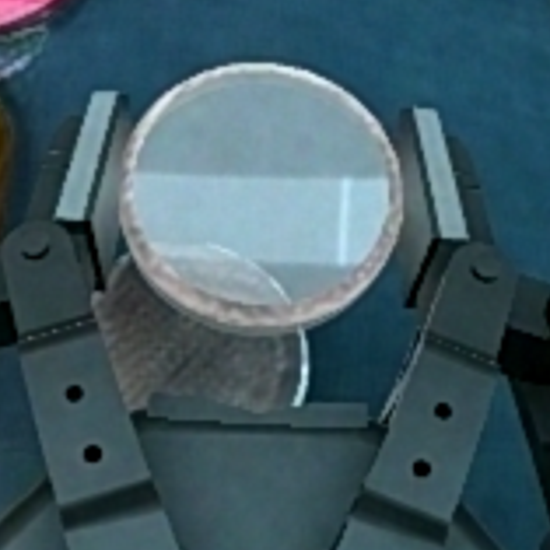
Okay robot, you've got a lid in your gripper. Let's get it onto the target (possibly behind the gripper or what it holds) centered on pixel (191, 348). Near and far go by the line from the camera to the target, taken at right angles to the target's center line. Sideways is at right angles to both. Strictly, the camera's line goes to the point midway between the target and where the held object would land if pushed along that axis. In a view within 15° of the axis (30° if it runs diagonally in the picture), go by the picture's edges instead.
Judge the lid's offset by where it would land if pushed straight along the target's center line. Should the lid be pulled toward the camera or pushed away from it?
pulled
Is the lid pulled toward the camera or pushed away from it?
pushed
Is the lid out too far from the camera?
Yes
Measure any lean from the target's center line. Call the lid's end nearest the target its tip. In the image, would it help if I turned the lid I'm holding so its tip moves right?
No
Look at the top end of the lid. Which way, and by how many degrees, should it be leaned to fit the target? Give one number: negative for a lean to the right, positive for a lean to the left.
-6.9°
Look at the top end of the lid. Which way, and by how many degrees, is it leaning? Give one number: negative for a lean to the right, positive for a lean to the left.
+6.9°
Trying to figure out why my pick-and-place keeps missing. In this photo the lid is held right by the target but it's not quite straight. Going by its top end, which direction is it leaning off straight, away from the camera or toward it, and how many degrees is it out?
Toward the camera, 10.0°
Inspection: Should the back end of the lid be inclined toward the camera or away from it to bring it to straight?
The back end should be inclined 10.0° away from the camera.
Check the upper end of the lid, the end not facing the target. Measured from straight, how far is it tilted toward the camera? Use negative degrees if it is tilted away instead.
10.0°
